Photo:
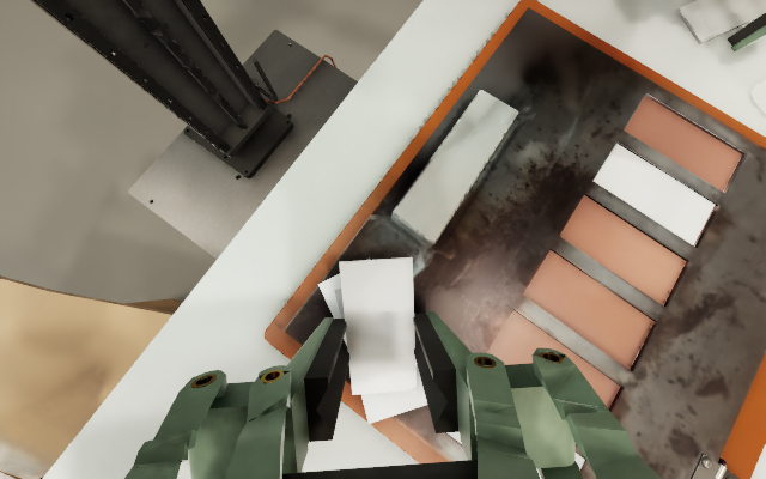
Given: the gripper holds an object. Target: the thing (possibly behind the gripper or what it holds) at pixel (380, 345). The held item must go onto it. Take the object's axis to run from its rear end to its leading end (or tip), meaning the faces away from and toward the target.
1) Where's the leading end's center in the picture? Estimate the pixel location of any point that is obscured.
(380, 328)

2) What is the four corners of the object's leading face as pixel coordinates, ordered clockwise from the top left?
(339, 261), (411, 257), (416, 387), (352, 391)

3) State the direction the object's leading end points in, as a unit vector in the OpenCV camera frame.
[-0.03, -0.22, 0.97]

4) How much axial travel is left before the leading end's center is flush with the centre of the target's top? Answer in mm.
Unclear from nearly end-on: about 9 to 26 mm. A look from the side would settle it.

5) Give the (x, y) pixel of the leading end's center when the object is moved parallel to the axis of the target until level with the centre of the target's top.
(380, 323)

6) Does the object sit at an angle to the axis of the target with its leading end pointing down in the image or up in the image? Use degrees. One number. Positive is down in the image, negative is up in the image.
-22

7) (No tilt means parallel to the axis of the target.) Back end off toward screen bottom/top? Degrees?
Toward screen bottom, 22°

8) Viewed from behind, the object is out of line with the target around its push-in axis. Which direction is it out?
Clockwise

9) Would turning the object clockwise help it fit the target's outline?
No.

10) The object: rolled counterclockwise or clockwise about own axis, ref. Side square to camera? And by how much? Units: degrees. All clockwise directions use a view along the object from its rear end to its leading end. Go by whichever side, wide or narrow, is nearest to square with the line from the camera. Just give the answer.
2° counterclockwise

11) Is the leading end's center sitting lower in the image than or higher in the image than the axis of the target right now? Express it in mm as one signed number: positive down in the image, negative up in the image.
-12.4

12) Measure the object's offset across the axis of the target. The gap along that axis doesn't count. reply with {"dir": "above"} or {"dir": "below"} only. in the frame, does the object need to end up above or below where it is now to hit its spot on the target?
{"dir": "below"}

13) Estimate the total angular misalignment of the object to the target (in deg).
22
